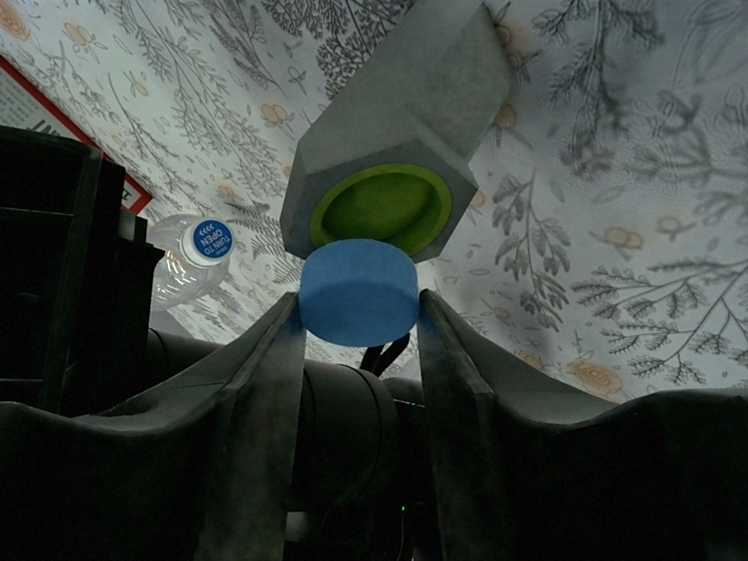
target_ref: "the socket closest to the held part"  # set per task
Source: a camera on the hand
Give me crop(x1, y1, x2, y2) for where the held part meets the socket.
crop(160, 70, 450, 360)
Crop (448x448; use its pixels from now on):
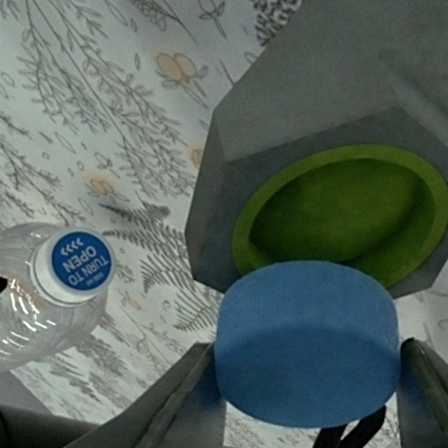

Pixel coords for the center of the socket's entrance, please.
[343, 233]

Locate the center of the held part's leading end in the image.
[308, 319]

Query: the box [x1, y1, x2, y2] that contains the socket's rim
[248, 158, 434, 296]

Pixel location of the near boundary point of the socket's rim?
[324, 164]

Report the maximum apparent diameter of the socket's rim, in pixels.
192

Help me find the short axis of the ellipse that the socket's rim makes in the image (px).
129

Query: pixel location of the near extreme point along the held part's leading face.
[287, 260]

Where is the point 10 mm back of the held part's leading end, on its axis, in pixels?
[307, 364]

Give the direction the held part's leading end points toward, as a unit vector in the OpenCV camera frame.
[0.00, -0.79, 0.62]

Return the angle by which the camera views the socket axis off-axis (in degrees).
48

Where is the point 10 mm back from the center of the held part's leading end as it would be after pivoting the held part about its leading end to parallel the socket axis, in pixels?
[320, 364]

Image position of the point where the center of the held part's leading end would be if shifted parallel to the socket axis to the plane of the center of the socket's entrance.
[294, 272]

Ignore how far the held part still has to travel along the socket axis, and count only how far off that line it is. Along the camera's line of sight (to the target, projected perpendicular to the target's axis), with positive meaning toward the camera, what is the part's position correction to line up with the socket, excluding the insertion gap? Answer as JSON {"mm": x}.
{"mm": 6.6}

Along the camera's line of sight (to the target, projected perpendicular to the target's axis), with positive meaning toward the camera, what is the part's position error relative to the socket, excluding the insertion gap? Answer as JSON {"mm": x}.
{"mm": -6.6}

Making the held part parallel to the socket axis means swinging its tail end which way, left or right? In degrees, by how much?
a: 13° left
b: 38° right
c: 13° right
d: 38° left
c

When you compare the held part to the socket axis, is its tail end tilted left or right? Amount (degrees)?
13° left

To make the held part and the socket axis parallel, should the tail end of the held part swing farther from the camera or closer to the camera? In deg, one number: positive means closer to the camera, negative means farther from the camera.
-4

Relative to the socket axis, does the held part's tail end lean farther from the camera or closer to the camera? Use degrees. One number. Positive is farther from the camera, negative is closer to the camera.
-4
